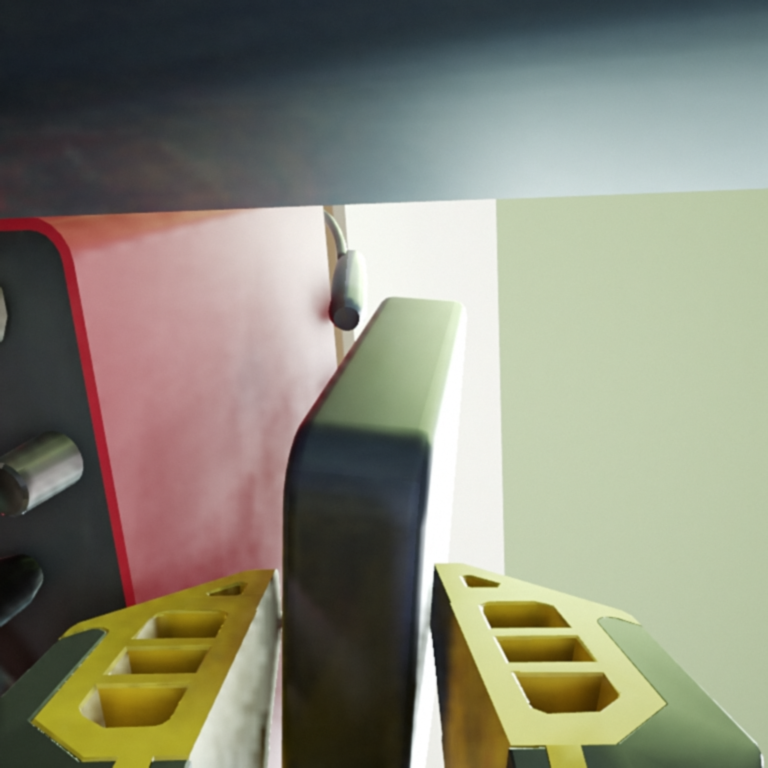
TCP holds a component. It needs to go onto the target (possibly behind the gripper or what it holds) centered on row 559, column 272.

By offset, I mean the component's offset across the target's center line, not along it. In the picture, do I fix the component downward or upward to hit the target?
Fix it upward in the picture.
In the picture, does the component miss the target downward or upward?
It misses downward in the picture.
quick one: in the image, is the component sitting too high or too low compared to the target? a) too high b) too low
b
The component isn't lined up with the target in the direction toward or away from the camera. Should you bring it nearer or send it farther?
Farther
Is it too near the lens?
Yes
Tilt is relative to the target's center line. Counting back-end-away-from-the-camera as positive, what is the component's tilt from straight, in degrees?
12 degrees
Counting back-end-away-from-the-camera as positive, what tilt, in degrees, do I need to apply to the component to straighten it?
-12 degrees
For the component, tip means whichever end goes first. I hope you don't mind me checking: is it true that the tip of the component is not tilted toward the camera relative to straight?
No
